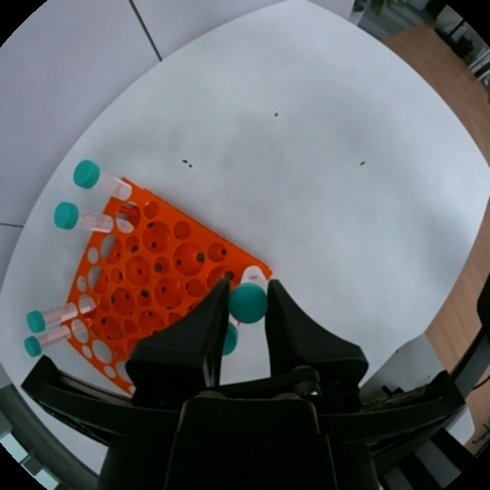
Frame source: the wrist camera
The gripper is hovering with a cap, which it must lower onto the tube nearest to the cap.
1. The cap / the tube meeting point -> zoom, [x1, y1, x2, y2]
[200, 260, 300, 360]
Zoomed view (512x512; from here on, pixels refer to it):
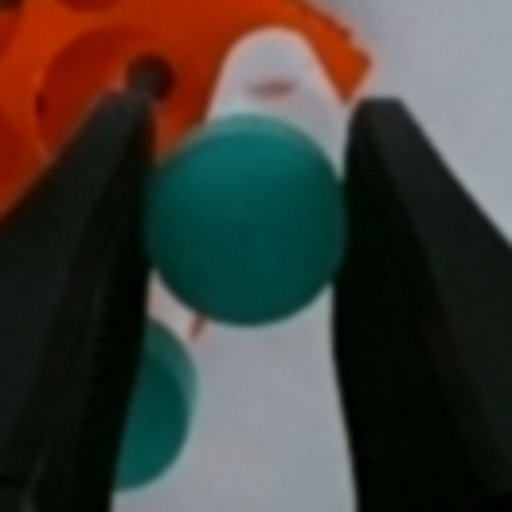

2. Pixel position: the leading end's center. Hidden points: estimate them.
(245, 210)

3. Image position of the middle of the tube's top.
(278, 152)

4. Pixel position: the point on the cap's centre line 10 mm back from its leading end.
(246, 232)

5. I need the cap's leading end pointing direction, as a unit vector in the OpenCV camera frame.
[0.01, 0.04, 1.00]

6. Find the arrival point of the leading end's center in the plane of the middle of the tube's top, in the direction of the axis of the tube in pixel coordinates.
(245, 209)

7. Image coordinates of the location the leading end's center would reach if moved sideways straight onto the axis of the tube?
(278, 152)

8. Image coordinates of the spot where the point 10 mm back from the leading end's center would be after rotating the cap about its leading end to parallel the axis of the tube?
(245, 234)

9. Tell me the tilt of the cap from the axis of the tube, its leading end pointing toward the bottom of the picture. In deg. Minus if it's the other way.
+1.3

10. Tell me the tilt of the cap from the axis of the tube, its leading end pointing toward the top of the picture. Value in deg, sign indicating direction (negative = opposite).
-1.3

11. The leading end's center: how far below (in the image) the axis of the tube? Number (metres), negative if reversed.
+0.0064

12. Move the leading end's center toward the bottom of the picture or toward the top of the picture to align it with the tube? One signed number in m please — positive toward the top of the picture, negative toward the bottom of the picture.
+0.0064

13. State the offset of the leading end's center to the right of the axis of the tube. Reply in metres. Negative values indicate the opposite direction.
-0.0035

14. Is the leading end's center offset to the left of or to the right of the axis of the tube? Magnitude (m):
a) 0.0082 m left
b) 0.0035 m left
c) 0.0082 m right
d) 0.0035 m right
b

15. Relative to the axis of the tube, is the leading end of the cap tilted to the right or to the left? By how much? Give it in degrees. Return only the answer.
Left, 0.6°

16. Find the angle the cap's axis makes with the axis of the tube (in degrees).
1.4°
